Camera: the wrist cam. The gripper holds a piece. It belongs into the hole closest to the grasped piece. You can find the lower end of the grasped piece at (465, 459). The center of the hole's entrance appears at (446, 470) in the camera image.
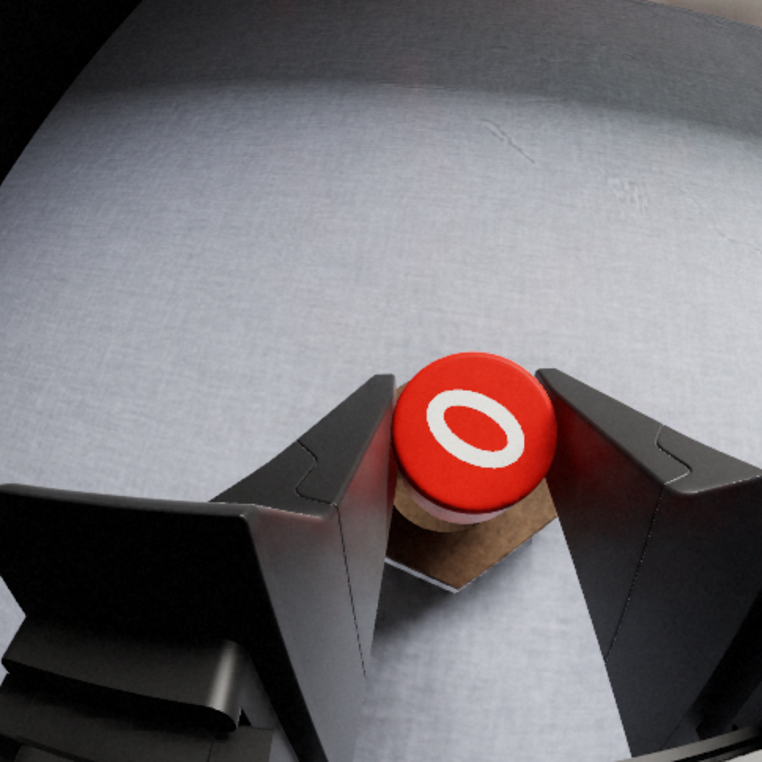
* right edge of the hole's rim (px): (509, 468)
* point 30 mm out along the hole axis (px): (450, 429)
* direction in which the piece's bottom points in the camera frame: [0.03, 0.41, 0.91]

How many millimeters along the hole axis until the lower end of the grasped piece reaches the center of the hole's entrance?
Unclear from nearly end-on: about 4 to 18 mm. A look from the side would settle it.
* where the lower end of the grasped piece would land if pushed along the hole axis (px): (462, 472)
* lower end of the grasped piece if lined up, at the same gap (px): (448, 457)

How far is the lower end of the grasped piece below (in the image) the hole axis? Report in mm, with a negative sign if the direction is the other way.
0.6

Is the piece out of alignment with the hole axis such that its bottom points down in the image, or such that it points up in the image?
up
